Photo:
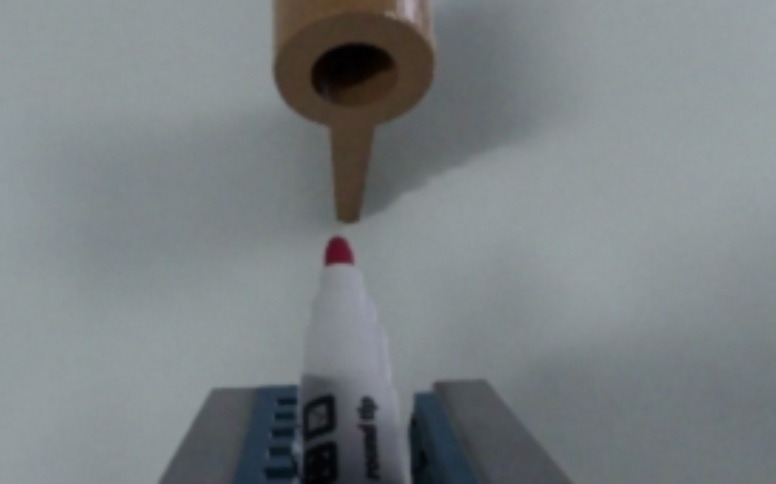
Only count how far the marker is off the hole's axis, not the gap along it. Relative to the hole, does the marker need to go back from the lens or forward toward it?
Forward toward the lens, 2.9 mm.

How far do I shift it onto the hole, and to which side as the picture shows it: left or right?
3.6 mm to the right

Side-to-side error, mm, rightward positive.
-3.6 mm

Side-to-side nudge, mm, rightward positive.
3.6 mm

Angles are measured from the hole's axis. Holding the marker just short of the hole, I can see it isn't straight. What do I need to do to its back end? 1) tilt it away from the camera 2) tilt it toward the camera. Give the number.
1

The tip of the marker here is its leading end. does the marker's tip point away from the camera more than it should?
yes
